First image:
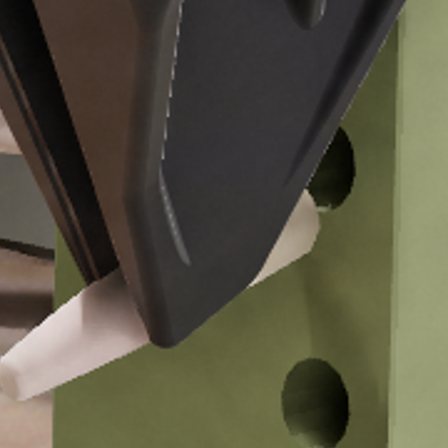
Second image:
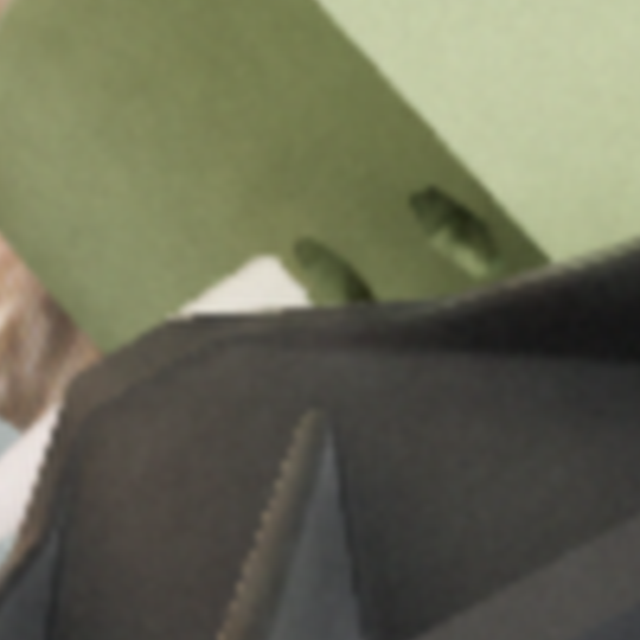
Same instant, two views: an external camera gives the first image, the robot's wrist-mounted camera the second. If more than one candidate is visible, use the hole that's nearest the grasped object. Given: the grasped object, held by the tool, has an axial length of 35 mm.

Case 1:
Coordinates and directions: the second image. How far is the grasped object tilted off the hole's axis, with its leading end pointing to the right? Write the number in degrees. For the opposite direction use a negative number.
12
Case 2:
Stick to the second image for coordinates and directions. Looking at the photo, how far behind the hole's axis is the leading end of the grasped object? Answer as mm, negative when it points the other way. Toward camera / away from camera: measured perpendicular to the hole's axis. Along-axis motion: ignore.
4
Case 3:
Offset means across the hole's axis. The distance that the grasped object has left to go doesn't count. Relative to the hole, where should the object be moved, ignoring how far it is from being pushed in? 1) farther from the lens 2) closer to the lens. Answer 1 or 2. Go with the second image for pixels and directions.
2
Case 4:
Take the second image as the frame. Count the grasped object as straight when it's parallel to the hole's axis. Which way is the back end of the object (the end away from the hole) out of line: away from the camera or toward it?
Away from the camera
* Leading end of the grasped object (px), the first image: [301, 205]
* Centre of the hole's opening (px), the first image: [320, 163]
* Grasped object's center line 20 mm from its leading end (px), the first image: [133, 302]
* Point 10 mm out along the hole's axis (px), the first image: [242, 178]
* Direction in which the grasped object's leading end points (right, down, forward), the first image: [0.74, -0.45, 0.50]
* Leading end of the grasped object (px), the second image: [300, 287]
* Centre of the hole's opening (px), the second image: [335, 279]
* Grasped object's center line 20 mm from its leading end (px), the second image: [110, 419]
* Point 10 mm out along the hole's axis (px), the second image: [258, 360]
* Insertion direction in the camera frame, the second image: [0.67, -0.58, 0.47]
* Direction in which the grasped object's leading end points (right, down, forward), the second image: [0.83, -0.55, 0.11]
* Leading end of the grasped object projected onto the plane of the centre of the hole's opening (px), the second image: [310, 277]
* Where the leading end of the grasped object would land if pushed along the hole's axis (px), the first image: [312, 203]
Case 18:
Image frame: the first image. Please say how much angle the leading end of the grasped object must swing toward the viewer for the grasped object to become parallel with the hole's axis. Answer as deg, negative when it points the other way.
-15
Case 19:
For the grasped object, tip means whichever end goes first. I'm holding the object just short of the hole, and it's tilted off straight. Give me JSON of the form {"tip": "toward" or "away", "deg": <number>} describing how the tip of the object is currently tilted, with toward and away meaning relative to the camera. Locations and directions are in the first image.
{"tip": "toward", "deg": 15}
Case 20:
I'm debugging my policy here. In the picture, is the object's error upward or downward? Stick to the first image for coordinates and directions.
Downward
